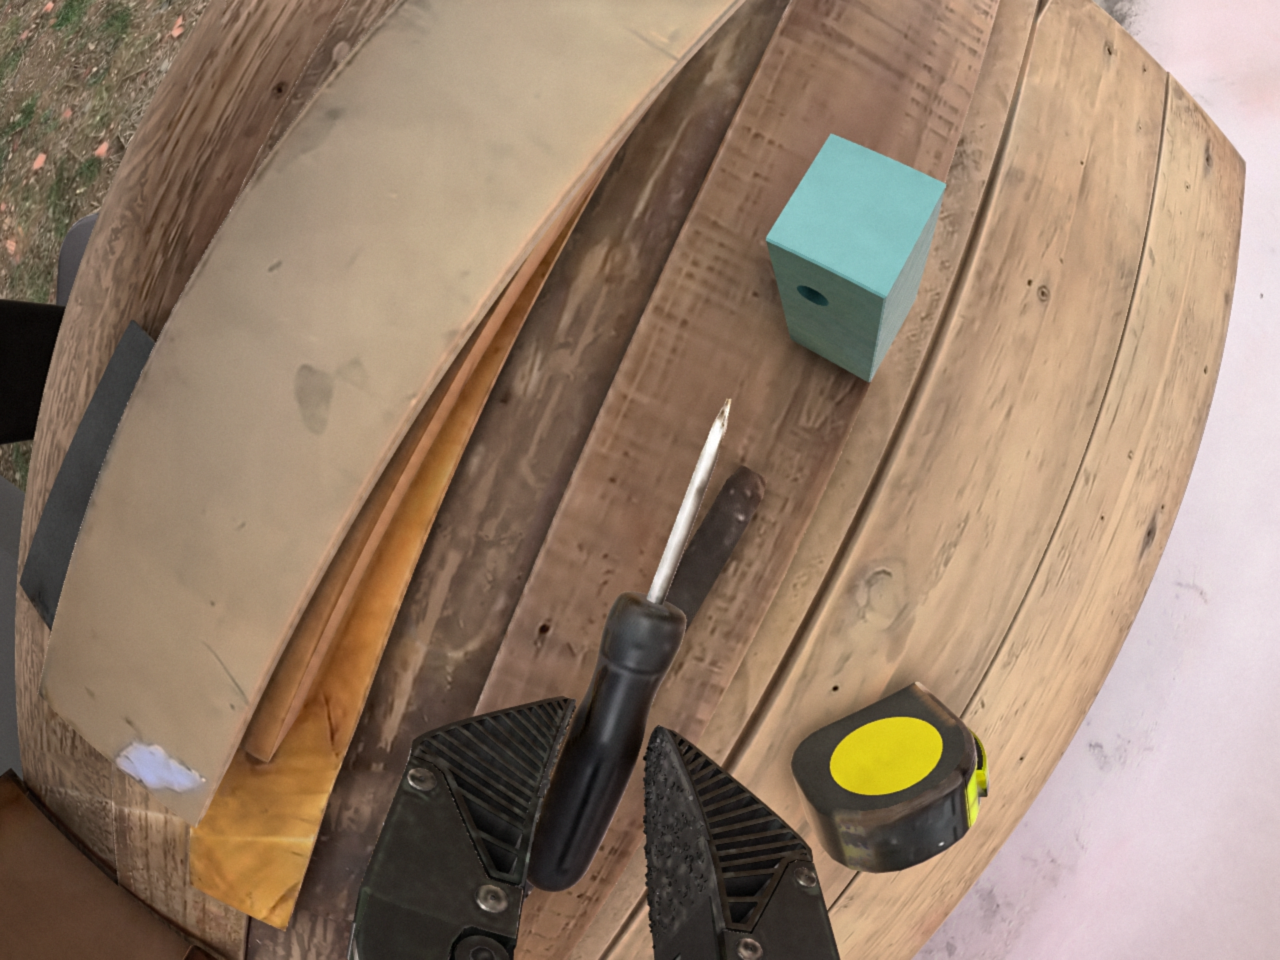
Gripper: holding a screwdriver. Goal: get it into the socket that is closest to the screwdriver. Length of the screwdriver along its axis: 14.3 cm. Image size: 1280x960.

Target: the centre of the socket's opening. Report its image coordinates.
(812, 295)

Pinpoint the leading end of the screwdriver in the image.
(729, 398)

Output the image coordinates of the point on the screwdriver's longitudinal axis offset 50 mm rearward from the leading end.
(656, 592)

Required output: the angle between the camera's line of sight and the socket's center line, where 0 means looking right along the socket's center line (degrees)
72°

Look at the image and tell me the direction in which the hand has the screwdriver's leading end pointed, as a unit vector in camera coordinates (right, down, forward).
[0.35, -0.94, -0.01]

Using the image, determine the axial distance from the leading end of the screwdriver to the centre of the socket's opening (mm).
34.0 mm

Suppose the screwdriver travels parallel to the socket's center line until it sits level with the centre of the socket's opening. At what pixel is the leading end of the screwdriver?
(798, 284)

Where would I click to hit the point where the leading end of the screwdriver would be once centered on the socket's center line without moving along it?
(744, 409)

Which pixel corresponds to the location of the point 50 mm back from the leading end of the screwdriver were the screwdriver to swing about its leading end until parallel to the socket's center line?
(622, 573)

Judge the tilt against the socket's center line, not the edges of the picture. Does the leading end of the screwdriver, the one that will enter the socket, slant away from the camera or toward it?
away

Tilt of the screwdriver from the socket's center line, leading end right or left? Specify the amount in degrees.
Left, 11°

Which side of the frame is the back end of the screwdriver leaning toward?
Right

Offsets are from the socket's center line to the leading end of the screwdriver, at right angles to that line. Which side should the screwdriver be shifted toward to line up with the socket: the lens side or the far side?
the far side

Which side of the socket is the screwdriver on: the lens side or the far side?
the lens side
